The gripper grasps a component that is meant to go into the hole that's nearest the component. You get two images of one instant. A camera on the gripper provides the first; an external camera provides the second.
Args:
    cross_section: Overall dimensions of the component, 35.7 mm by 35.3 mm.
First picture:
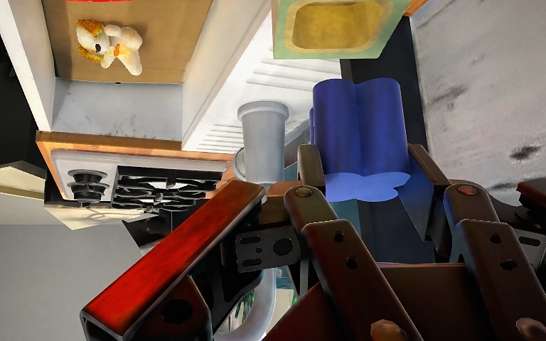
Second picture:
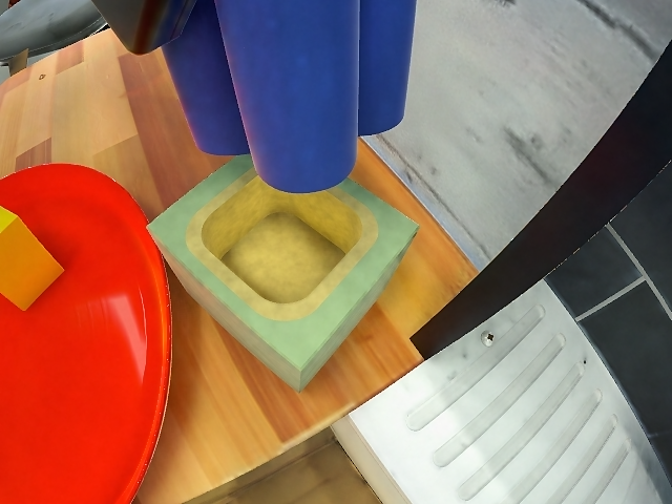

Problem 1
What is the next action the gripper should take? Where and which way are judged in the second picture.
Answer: Swing the component's tail end 7 degrees right and 4 degrees to the near side, pivoting on its leading end. Turn it 3 degrees clockwise, as seen from its tail end. Shift the component 4 mm left and 3 mm to the near side. Then push it straight in.

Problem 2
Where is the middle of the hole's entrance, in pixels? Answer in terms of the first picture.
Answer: (335, 27)

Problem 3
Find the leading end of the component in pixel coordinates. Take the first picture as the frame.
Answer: (352, 101)

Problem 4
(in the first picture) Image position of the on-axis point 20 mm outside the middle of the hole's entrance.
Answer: (338, 68)

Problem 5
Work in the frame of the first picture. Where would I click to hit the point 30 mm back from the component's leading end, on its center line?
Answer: (357, 166)

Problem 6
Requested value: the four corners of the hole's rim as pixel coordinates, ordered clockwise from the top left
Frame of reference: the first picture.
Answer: (297, 1), (389, 1), (365, 48), (290, 49)

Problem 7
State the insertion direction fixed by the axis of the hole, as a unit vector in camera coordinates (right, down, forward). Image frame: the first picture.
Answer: [-0.04, -0.97, 0.23]

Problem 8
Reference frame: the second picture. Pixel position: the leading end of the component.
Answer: (298, 118)

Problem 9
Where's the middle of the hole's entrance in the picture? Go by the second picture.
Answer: (281, 227)

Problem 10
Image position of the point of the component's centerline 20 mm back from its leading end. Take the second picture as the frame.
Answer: (288, 27)

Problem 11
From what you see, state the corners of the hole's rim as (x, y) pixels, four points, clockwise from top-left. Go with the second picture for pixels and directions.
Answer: (188, 232), (278, 159), (374, 223), (287, 318)

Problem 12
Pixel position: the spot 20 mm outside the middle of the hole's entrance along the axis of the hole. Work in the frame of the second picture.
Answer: (280, 178)

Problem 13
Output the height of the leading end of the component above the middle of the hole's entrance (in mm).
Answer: 35 mm

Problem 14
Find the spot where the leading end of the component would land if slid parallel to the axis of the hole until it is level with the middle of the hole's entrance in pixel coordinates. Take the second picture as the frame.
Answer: (295, 217)

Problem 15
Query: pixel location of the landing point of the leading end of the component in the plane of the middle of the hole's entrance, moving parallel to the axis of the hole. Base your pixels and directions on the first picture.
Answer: (345, 28)

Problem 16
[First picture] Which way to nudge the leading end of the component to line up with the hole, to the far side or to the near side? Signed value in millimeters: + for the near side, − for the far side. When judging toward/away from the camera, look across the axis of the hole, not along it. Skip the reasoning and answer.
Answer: 2

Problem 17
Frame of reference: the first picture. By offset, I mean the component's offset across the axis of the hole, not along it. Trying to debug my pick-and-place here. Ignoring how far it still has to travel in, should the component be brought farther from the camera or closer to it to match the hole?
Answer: Closer
